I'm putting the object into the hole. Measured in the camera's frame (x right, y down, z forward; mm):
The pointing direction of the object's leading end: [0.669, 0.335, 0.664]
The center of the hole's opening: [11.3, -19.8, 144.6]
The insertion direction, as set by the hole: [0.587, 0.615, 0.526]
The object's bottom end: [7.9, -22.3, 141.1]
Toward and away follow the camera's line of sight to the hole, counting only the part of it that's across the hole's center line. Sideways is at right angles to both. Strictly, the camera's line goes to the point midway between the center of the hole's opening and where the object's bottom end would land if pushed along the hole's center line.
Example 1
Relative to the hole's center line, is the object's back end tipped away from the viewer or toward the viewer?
Toward

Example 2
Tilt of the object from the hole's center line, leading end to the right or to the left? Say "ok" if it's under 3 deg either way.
Right

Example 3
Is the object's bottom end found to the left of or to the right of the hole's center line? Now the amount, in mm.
Left, 1 mm

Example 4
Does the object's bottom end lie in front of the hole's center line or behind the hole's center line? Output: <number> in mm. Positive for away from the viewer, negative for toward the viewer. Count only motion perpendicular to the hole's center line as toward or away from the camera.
-1
